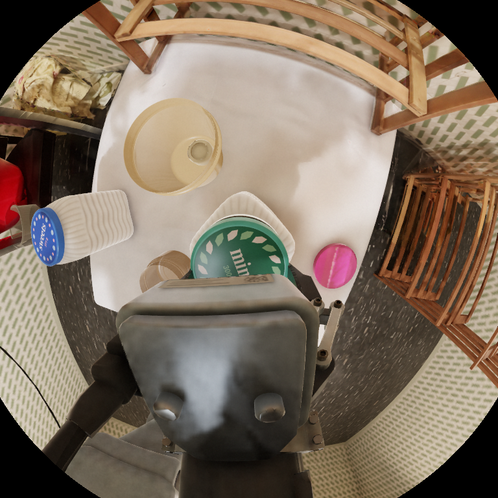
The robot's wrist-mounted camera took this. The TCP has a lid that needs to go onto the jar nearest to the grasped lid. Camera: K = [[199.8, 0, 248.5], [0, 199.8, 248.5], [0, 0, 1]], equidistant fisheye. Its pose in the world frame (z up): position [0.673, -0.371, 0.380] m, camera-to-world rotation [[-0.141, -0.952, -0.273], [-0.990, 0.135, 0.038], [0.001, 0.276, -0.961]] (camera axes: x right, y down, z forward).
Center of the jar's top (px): x=240, y=260

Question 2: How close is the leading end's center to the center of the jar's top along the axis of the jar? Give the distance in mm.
Hard to tell from this far: roughly 2 to 21 mm. A closer look would settle it.
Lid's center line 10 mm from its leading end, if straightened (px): x=239, y=268
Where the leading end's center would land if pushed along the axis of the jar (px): x=240, y=262
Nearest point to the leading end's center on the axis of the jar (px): x=240, y=263

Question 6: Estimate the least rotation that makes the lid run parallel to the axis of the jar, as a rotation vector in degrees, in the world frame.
[0, 5, 0]

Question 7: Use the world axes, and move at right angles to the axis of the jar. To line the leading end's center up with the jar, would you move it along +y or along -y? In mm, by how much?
-y, 0.5 mm

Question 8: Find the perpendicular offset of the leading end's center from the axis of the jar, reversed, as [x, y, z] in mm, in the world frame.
[1.1, -0.5, 0.0]

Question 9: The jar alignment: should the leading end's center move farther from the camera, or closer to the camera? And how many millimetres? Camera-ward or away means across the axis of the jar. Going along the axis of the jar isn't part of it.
Closer, 1.2 mm

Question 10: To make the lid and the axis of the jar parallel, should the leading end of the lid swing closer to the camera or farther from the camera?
Farther

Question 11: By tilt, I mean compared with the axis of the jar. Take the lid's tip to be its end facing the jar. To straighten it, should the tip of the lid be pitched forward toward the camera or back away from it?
The tip should be pitched back away from the camera.
